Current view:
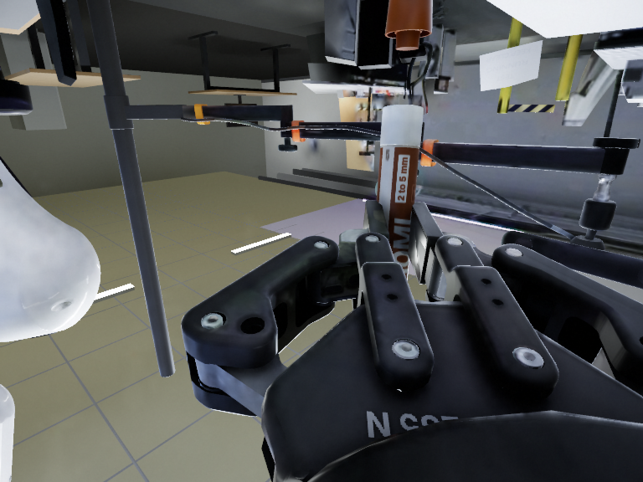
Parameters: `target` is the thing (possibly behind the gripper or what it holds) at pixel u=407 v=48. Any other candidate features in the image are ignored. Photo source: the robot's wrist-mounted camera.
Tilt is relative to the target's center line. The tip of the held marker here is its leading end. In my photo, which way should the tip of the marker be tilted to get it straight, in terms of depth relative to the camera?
Toward the camera
